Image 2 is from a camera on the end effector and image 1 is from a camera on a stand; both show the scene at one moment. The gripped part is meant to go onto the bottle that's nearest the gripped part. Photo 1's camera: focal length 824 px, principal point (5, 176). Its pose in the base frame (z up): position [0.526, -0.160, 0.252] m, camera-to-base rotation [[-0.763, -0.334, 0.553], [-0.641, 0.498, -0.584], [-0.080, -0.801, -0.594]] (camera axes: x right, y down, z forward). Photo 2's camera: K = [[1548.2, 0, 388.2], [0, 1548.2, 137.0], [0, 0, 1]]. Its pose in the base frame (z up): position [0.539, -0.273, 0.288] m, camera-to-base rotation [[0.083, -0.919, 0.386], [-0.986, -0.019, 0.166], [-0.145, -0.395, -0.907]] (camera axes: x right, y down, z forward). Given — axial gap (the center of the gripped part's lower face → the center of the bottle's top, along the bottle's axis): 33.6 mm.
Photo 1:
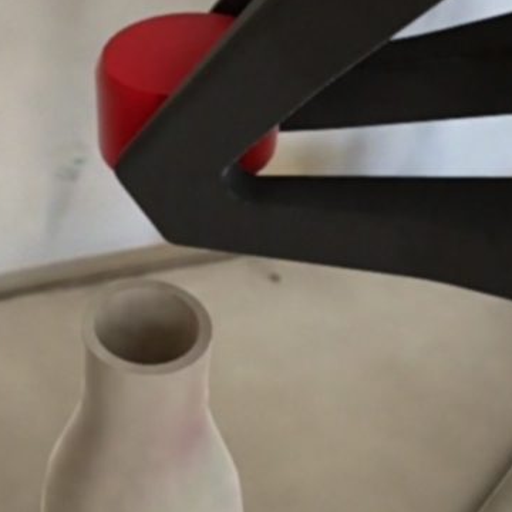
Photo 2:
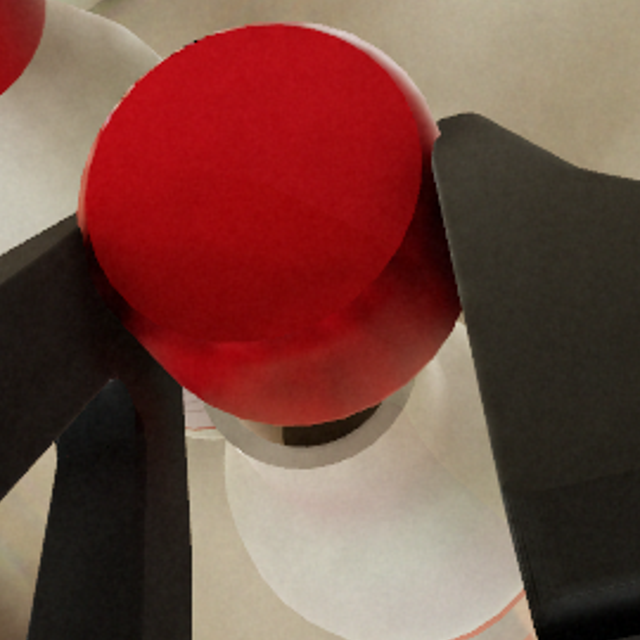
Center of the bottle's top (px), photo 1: (146, 324)
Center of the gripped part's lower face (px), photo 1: (185, 138)
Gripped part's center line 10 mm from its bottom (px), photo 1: (185, 78)
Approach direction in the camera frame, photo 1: [0.08, 0.80, 0.59]
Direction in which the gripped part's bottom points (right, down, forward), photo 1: [0.13, 0.79, 0.60]
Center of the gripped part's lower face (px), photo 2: (303, 255)
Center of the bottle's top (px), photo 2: (306, 355)
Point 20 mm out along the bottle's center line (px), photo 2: (258, 289)
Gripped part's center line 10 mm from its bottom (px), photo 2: (268, 202)
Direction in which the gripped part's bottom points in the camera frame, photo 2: [0.19, 0.42, 0.89]
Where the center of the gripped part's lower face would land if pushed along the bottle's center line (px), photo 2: (374, 374)
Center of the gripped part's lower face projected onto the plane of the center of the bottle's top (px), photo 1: (175, 304)

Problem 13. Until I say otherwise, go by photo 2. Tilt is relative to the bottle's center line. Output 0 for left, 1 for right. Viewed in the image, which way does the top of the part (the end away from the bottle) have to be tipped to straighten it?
1

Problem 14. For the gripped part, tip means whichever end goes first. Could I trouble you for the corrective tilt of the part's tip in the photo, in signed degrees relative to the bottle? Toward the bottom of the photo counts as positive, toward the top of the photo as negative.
-2°

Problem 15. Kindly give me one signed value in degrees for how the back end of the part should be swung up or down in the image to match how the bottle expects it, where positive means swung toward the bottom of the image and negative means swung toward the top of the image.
+2°
